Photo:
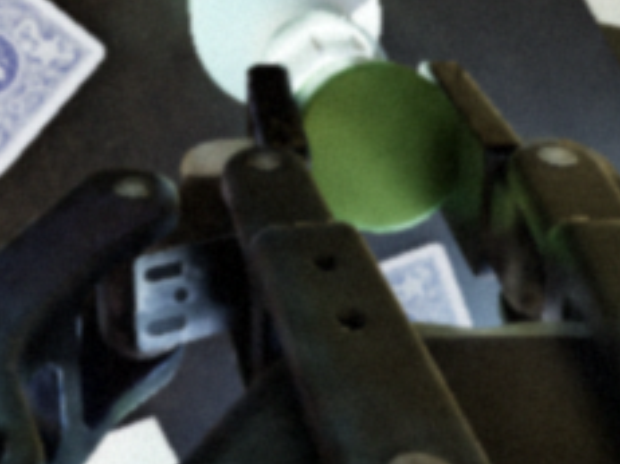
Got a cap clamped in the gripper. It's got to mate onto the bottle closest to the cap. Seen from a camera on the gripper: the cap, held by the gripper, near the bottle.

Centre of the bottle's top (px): [340, 104]
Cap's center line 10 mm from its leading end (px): [372, 142]
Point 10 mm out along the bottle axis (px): [352, 123]
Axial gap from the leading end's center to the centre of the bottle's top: 5.5 mm
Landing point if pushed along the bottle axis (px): [354, 123]
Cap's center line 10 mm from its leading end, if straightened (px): [375, 155]

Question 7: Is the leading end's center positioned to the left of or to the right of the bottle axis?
Right

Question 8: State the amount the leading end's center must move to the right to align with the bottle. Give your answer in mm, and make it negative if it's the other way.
-2.7

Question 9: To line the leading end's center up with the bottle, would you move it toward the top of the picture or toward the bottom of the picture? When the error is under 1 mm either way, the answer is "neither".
Up

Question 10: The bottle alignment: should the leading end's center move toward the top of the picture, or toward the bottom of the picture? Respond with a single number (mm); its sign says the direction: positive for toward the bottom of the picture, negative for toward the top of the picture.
-3.6

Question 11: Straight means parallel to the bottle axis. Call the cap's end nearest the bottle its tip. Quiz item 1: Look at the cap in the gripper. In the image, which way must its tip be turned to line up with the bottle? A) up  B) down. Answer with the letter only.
A
